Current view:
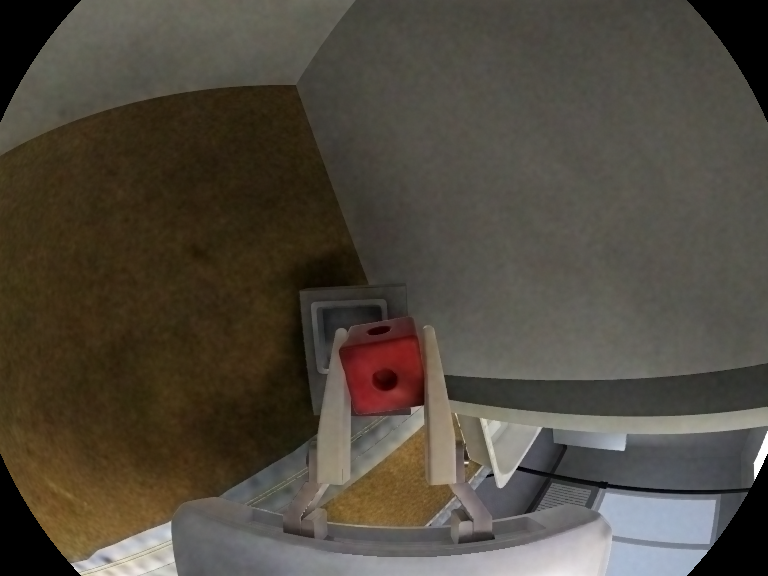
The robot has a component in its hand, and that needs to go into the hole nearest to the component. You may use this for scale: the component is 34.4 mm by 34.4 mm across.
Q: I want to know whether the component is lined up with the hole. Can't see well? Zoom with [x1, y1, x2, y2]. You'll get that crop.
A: [230, 200, 500, 470]
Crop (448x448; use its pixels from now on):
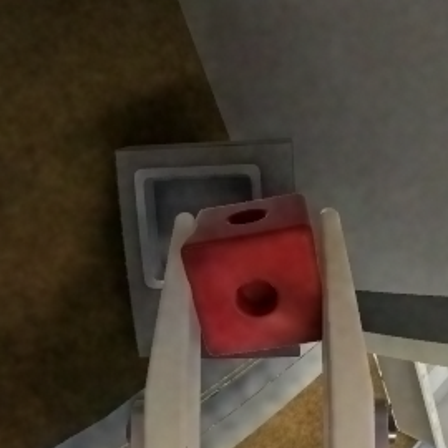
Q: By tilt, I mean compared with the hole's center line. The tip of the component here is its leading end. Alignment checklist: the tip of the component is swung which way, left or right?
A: left
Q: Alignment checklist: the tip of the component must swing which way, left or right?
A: right
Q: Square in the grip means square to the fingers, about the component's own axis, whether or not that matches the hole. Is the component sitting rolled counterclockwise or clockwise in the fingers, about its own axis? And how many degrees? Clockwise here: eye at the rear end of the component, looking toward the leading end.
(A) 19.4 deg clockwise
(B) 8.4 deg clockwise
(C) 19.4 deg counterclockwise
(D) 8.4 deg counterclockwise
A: D
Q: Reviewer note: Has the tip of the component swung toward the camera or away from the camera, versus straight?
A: The tip has swung 5.0° toward the camera.
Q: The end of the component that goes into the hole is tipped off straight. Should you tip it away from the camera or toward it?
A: away
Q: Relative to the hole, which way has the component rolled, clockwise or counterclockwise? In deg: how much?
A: Counterclockwise, 7.9 deg
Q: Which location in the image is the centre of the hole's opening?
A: (199, 229)
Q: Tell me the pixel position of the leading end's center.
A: (260, 249)
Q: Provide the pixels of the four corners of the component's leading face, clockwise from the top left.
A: (198, 208), (303, 190), (320, 286), (221, 301)
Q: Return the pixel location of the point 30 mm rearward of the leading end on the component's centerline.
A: (257, 291)
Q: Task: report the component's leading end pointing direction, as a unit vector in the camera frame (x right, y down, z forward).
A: [0.04, -0.17, 0.98]
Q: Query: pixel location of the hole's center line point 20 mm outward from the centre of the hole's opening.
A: (190, 244)
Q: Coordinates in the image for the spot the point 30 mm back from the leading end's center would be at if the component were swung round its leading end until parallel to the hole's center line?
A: (257, 281)
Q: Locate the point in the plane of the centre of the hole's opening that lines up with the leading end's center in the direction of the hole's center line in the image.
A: (261, 237)
